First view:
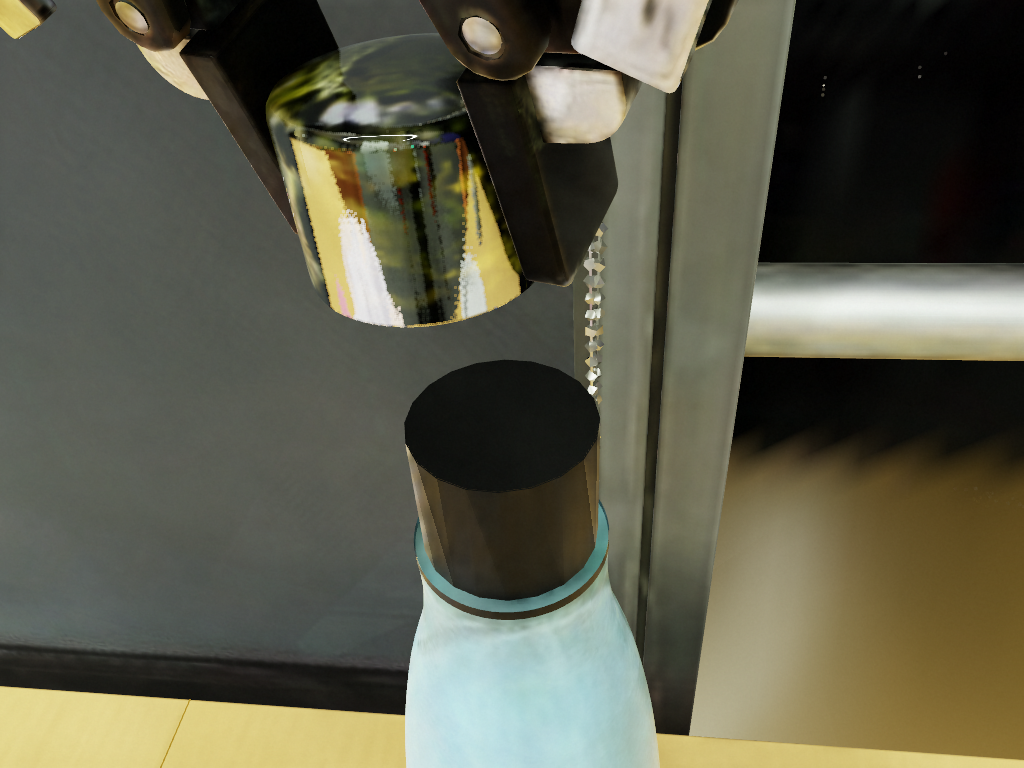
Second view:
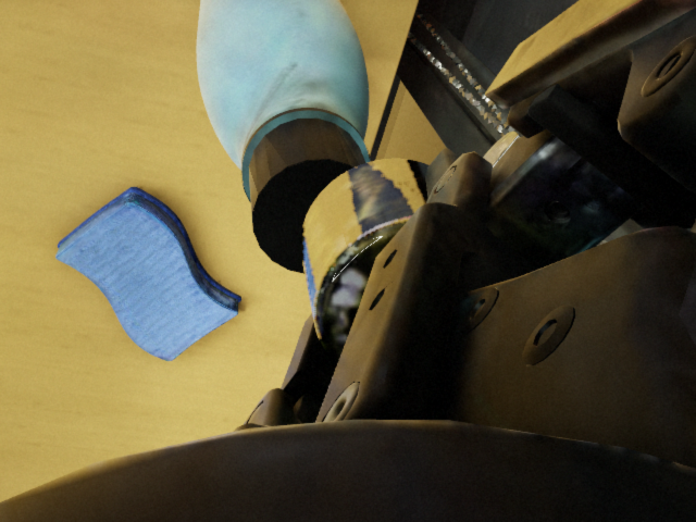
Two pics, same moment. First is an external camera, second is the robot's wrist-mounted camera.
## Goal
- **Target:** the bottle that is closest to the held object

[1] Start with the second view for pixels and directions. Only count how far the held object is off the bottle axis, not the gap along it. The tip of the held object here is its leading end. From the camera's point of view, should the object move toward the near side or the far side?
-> Toward the far side.
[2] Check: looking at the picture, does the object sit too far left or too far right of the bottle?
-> Too far right
